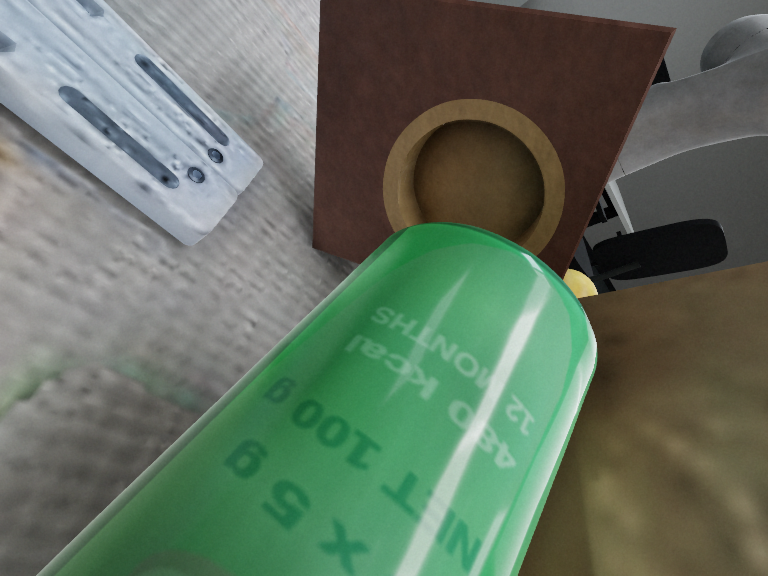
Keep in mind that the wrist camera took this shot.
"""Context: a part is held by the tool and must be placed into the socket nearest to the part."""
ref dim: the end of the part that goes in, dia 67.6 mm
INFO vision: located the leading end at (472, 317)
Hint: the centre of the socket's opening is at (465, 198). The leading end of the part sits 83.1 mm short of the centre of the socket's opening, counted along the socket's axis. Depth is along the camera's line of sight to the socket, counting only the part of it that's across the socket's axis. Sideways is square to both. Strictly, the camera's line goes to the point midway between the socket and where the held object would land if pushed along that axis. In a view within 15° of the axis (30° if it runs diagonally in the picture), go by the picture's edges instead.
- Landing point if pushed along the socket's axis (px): (514, 221)
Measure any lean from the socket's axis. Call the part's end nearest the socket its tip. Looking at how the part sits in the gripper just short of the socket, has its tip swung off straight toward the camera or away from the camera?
Its tip has swung 18.1° toward the camera.
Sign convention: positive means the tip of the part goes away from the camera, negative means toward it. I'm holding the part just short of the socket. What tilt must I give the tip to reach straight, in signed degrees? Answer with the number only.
18.1
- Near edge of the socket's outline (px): (505, 127)
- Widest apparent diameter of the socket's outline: 148 px
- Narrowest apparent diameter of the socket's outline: 143 px
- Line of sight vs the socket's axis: 21.1 deg
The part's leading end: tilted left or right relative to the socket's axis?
Right
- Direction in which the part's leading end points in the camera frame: [0.57, -0.61, 0.55]
